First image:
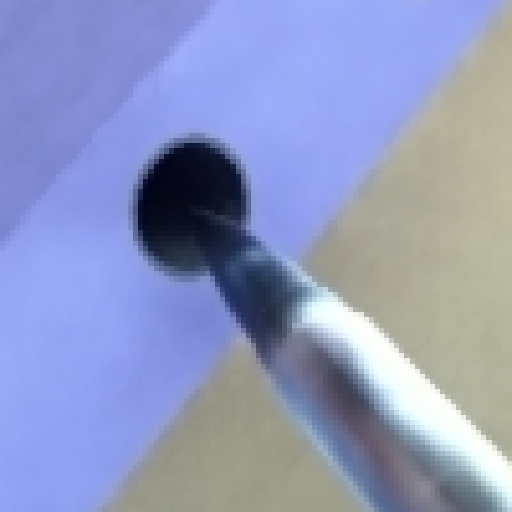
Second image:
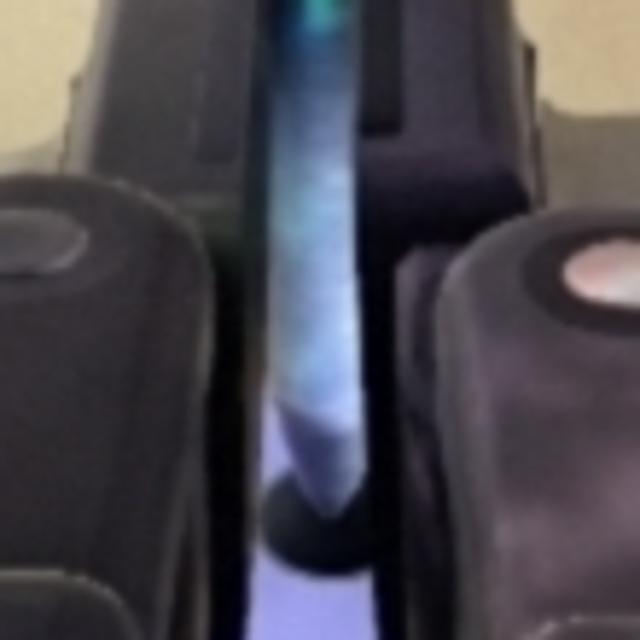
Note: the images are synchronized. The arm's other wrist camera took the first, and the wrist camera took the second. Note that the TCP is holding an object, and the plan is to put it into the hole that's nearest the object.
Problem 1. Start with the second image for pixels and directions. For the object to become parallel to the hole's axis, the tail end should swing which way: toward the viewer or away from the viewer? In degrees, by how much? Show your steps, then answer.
Leading end at [329, 514]
50 mm back along its center line: [327, 221]
If it were straight, that would be at [336, 1]
The difference has a component of 184.0 px toward the viewer
At about 11.02 px/mm, that's 184.0 / 11.02 = 16.7 mm
Its tail end leans asin(16.7 / 50) = 20° that way, so its leading end points away from the viewer
=> 20 degrees away

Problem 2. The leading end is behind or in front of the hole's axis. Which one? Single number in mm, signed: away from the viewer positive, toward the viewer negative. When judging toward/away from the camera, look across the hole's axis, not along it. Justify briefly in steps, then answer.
The second image: leading end at [329, 514], hole at [333, 518]
The first image: leading end at [193, 211], hole at [192, 207]
Let g be the gap along the axis, d the offset away from the second image's camera, and s the offset to the right in the second image
s ≈ -0.3 mm
In the second image it looks 0.3 mm out along the axis: 0.63 g + 0.77 d = 0.3
In the first image it looks 0.3 mm across the axis (down is positive): -0.84 d + 0.54 s = 0.3
Solving: g = 1.1 mm, d = -0.5 mm
=> -0.5

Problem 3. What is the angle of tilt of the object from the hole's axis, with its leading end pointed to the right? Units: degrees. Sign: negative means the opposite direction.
0
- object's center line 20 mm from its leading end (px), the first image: [277, 306]
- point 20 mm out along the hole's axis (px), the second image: [336, 338]
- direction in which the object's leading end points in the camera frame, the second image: [-0.02, 0.42, 0.91]
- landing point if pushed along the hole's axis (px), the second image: [329, 523]
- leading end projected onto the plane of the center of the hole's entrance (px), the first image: [186, 209]

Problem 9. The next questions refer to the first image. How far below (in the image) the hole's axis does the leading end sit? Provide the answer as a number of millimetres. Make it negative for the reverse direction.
0.3

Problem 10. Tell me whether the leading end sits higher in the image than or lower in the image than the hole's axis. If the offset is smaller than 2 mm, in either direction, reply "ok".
ok
